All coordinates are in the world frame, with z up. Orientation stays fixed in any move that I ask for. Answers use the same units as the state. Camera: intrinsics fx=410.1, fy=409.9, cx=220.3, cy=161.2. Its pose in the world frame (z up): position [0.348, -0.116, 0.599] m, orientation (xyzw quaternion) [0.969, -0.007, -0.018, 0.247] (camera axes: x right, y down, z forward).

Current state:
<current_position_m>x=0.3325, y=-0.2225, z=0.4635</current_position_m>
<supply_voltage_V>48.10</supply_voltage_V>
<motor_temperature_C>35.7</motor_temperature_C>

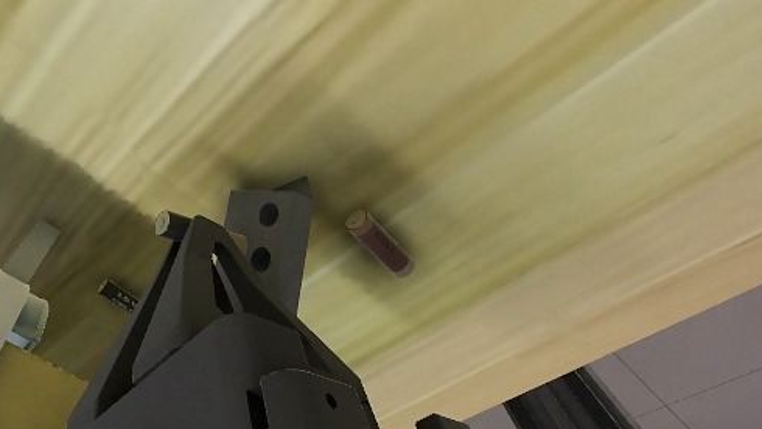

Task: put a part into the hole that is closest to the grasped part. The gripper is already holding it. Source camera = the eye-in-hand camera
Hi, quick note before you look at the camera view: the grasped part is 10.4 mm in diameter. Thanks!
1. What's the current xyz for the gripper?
x=0.3325, y=-0.2225, z=0.4635

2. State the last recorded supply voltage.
48.10 V

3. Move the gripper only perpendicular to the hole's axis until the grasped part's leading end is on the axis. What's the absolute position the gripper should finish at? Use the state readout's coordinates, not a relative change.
x=0.3319, y=-0.2248, z=0.4656
